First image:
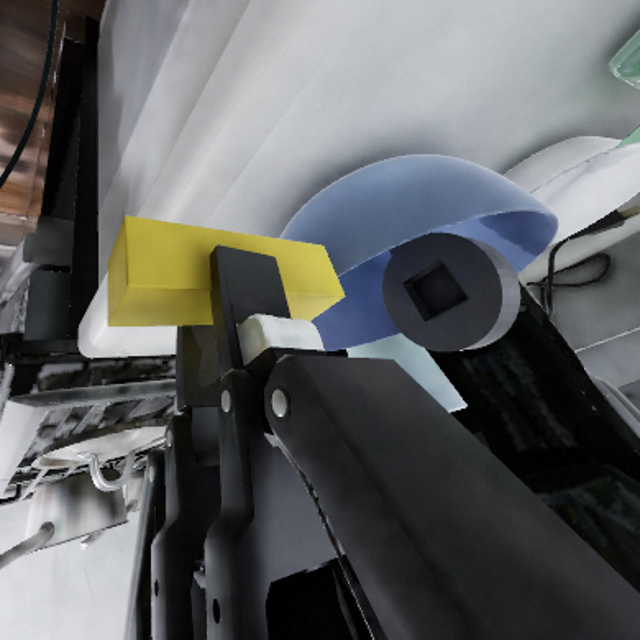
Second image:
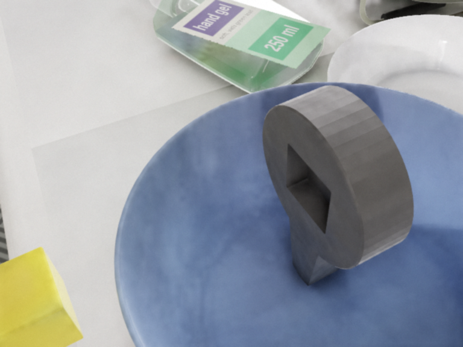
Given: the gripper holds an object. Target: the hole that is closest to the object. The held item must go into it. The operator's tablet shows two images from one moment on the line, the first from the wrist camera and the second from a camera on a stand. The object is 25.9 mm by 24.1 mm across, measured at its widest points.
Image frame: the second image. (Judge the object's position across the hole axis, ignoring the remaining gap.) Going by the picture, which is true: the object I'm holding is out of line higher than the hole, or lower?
higher
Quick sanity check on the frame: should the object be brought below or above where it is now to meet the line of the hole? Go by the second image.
Below
